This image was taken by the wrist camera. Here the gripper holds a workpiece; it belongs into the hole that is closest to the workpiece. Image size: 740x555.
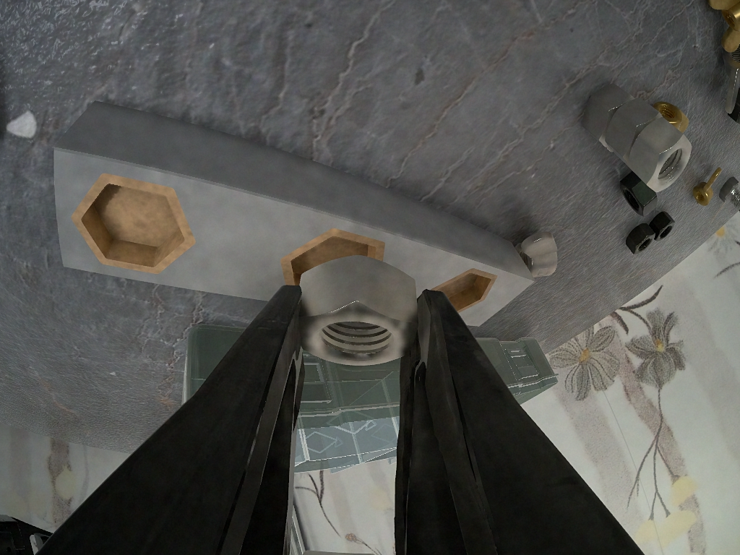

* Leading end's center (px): [357, 291]
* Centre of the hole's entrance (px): [334, 270]
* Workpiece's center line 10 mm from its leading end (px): [355, 330]
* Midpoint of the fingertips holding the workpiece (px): [356, 312]
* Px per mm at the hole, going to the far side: 2.1
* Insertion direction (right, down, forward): [-0.25, -0.77, 0.58]
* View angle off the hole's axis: 52°
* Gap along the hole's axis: 21.3 mm
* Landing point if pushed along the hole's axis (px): [339, 225]
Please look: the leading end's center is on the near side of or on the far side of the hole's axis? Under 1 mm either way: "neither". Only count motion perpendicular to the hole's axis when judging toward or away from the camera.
Near side
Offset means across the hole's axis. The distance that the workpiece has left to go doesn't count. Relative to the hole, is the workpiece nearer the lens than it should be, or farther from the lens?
Nearer
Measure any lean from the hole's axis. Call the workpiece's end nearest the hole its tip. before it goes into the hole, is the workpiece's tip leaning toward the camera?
no
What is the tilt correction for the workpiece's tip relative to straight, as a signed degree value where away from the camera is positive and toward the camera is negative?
-3°
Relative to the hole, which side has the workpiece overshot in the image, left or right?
Right
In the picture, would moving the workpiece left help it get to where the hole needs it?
Yes
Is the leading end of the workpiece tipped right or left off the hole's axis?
Right
